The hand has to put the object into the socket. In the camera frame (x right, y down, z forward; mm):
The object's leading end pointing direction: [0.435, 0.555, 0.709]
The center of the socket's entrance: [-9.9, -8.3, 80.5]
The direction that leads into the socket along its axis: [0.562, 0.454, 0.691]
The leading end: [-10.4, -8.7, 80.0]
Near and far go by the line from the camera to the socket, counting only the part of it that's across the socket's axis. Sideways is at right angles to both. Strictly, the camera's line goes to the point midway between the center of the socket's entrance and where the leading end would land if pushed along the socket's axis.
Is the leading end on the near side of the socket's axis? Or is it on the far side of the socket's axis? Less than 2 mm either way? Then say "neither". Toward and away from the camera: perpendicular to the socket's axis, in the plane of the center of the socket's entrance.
neither

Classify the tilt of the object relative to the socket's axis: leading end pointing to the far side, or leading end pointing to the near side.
Far side

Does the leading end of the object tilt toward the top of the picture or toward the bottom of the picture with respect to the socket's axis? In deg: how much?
Down, 9°
